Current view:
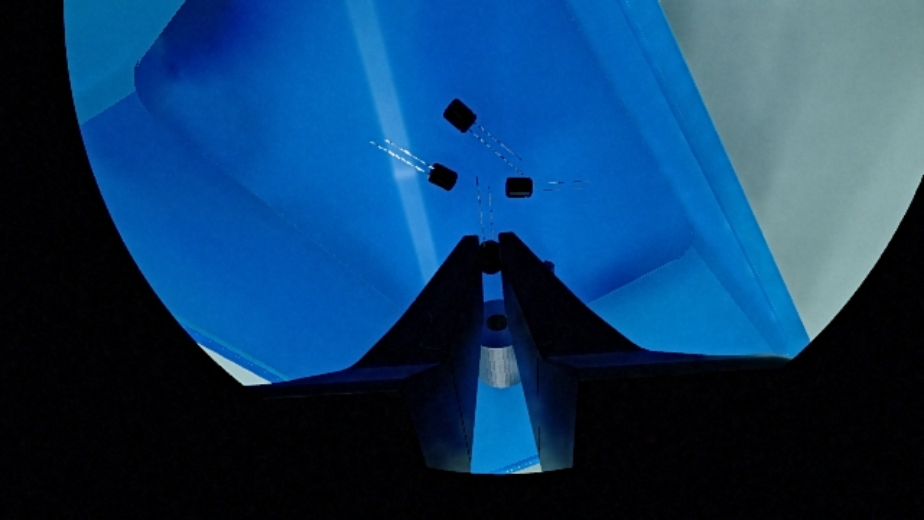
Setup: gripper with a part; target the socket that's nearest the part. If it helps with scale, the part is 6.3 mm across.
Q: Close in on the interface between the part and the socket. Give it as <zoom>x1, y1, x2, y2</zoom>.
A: <zoom>320, 150, 590, 420</zoom>
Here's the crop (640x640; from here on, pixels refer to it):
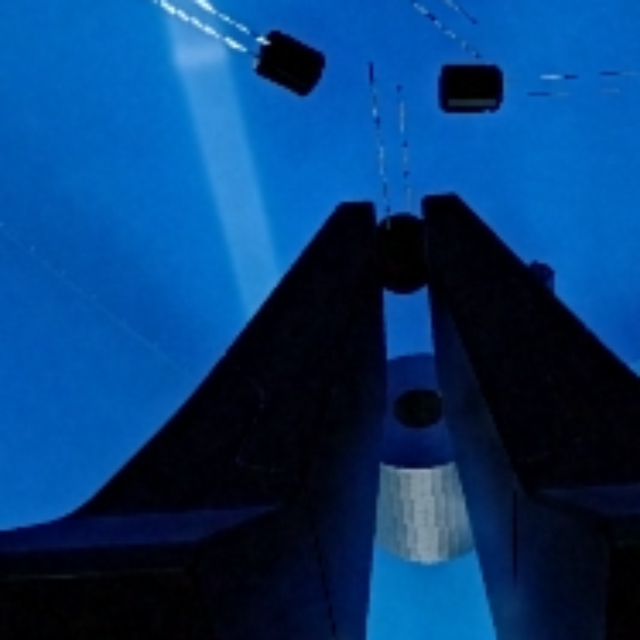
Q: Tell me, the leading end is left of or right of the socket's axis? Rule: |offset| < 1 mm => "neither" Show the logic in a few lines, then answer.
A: Leading end at (405, 280), socket at (419, 408)
Gap along the axis ≈ 25.3 mm
Pushed straight in, it lands at (421, 420)
Its miss has a component of 0.6 px right
Scale that way ≈ 7.36 px/mm
Offset = 0.6 / 7.36 = 0.1 mm
So: neither
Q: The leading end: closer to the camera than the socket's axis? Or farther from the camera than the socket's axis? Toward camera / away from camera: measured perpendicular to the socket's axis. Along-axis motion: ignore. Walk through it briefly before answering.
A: Leading end at (405, 280), socket at (419, 408)
Gap along the axis ≈ 25.3 mm
Pushed straight in, it lands at (421, 420)
Its miss has a component of 12.2 px closer to the camera
Scale that way ≈ 5.55 px/mm
Offset = 12.2 / 5.55 = 2.2 mm
So: closer
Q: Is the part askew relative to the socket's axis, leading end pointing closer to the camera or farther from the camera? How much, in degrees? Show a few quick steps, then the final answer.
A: Leading end at (405, 280)
20 mm back along its center line: (391, 136)
If it were straight, that would be at (390, 140)
The difference has a component of 4.7 px farther from the camera
At about 5.09 px/mm, that's 4.7 / 5.09 = 0.9 mm
Its back end leans asin(0.9 / 20) = 3° that way, so its leading end points closer to the camera
So: 3° closer
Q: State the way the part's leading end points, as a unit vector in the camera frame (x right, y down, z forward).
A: [0.12, 0.79, 0.60]
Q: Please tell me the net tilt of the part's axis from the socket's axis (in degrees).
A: 3
